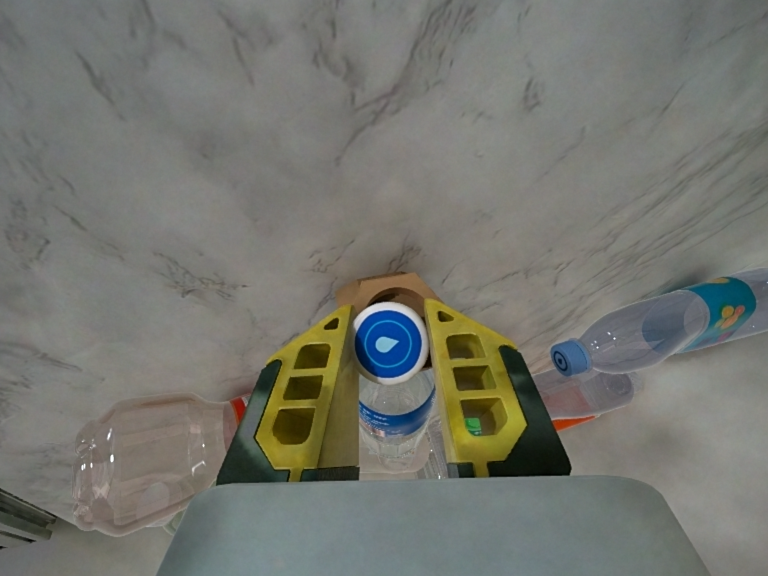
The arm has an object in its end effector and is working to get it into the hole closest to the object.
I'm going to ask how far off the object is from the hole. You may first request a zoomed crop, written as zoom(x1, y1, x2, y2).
zoom(290, 260, 530, 500)
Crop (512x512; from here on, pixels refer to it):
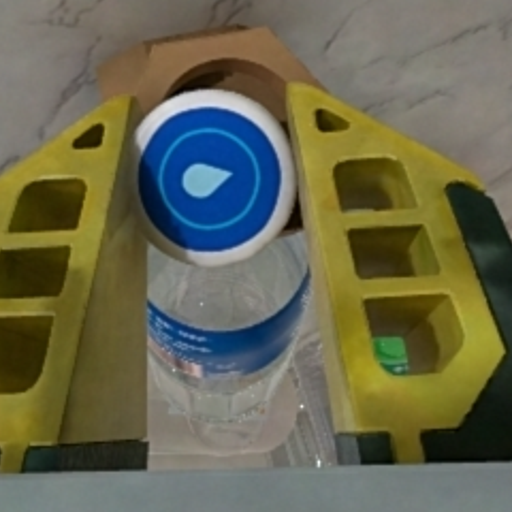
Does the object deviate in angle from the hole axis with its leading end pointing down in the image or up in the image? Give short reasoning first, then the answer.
Leading end at [213, 170]
10 mm back along its center line: [210, 175]
If it were straight, that would be at [218, 161]
The difference has a component of 14.3 px down in the image
At about 5.61 px/mm, that's 14.3 / 5.61 = 2.5 mm
Its rear end leans asin(2.5 / 10) = 14° that way, so its leading end points up in the image
=> up
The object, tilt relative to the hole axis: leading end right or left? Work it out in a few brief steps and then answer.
Leading end at [213, 170]
10 mm back along its center line: [210, 175]
If it were straight, that would be at [218, 161]
The difference has a component of 8.2 px left
At about 5.6 px/mm, that's 8.2 / 5.6 = 1.5 mm
Its rear end leans asin(1.5 / 10) = 9° that way, so its leading end points right
=> right
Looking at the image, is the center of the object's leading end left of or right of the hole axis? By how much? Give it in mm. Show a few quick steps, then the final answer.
Leading end at [213, 170], hole at [232, 130]
Gap along the axis ≈ 10.3 mm
Pushed straight in, it lands at [208, 179]
Its miss has a component of 24.1 px left
Scale that way ≈ 4.78 px/mm
Offset = 24.1 / 4.78 = 5.0 mm
=> 5.0 mm left
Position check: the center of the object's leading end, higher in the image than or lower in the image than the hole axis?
lower
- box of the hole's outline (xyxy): [155, 58, 308, 208]
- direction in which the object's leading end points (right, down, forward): [0.07, 0.07, 0.99]
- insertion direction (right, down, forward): [-0.08, 0.32, 0.94]
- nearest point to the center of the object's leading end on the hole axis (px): [238, 118]
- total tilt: 17°
